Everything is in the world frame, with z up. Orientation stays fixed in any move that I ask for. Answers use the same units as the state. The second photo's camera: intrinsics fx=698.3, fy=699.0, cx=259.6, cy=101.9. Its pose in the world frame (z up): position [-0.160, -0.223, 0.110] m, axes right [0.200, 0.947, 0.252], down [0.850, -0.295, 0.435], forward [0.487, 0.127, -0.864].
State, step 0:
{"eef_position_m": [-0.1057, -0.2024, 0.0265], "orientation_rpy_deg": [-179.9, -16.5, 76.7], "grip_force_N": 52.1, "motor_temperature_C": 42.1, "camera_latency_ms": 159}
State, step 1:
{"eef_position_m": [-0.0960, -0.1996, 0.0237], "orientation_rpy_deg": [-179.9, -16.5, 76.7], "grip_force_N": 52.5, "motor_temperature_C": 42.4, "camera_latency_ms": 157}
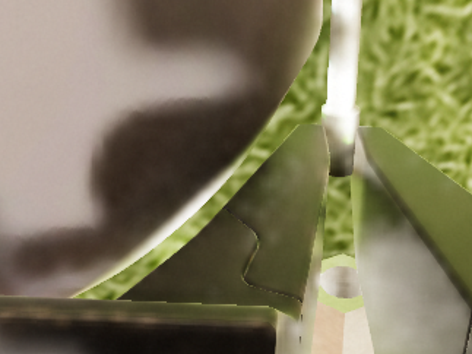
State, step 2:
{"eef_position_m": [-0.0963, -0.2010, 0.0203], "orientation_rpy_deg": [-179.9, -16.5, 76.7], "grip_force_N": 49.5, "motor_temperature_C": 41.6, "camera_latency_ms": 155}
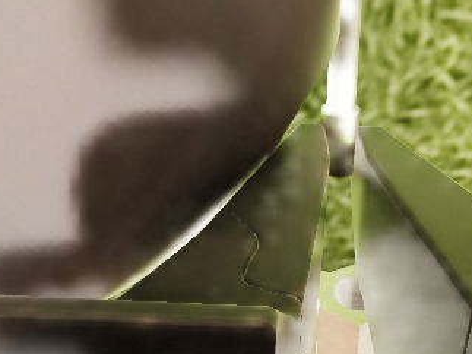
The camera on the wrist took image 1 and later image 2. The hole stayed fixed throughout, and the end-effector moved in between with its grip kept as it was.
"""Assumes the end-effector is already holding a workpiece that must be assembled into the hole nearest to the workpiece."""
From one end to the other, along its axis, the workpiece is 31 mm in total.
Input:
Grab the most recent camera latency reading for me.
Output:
155 ms
